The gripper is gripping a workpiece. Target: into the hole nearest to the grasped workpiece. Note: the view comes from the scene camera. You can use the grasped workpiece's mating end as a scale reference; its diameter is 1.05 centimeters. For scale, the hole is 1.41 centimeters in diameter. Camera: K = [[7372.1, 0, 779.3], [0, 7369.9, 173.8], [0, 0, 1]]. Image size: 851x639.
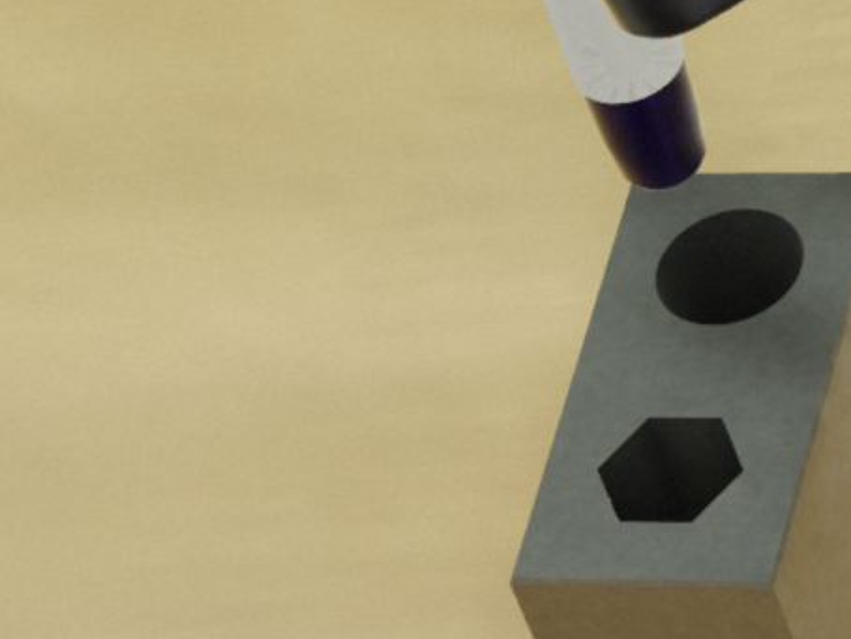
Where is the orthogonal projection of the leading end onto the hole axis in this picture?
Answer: [695, 177]
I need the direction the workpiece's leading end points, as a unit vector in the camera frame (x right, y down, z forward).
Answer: [0.23, 0.68, 0.70]
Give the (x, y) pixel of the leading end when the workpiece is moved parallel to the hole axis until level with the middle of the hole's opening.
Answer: [702, 259]
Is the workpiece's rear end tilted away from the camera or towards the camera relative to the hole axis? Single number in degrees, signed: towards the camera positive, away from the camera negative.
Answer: 0
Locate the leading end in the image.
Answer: [667, 170]
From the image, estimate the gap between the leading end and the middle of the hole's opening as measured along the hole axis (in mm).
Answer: 12.2 mm
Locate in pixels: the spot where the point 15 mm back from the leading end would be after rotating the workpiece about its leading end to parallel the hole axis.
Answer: [624, 57]
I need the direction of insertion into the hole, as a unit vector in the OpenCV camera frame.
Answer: [0.25, 0.67, 0.70]
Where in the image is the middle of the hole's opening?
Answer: [729, 266]
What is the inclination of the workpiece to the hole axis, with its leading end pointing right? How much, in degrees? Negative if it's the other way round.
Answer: -1
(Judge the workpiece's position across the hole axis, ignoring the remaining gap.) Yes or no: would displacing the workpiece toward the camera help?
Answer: Yes
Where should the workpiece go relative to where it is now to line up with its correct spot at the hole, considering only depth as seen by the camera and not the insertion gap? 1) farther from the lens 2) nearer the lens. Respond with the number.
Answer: 2
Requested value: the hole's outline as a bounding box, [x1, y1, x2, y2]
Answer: [655, 209, 803, 325]
